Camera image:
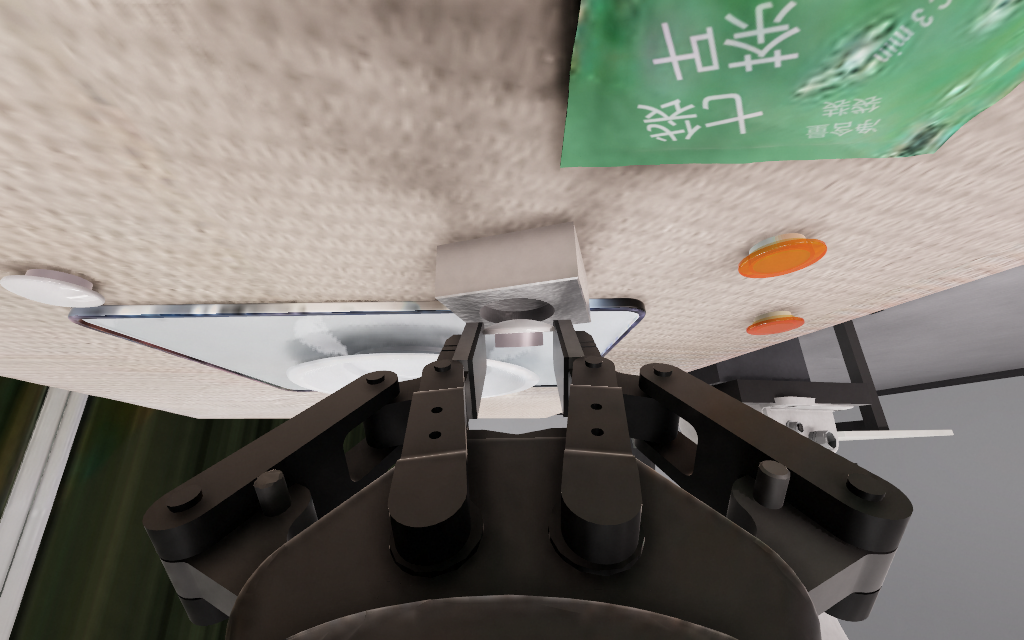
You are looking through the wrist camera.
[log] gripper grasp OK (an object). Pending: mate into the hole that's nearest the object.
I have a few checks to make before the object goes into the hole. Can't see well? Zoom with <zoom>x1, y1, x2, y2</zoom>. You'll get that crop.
<zoom>460, 270, 590, 400</zoom>
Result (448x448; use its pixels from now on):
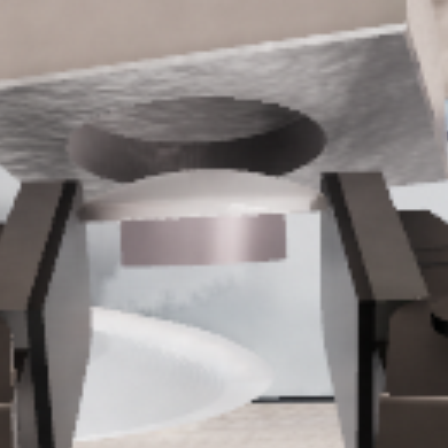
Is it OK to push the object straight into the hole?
No. Tilt the object's rear end 17° closer to the camera, pivoting on its leading end. Move the object 0.6 mm farther from the camera. Then push it straight in.
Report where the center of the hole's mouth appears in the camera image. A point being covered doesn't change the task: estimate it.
(196, 147)
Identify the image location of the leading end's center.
(200, 169)
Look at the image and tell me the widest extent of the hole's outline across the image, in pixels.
259
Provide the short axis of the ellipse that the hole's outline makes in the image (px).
92
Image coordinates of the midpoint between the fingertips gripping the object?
(203, 275)
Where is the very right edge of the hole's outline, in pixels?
(326, 143)
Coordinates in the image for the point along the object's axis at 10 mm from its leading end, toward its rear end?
(204, 256)
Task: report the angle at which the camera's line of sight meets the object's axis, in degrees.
88
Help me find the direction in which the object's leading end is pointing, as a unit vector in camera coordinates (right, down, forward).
[-0.05, -1.00, 0.04]
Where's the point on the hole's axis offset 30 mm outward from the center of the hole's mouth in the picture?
(204, 402)
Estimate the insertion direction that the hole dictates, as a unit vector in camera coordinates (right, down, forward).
[-0.03, -0.94, 0.34]
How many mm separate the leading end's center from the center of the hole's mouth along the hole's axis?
3.0 mm
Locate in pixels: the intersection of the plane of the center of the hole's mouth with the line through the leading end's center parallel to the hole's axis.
(199, 145)
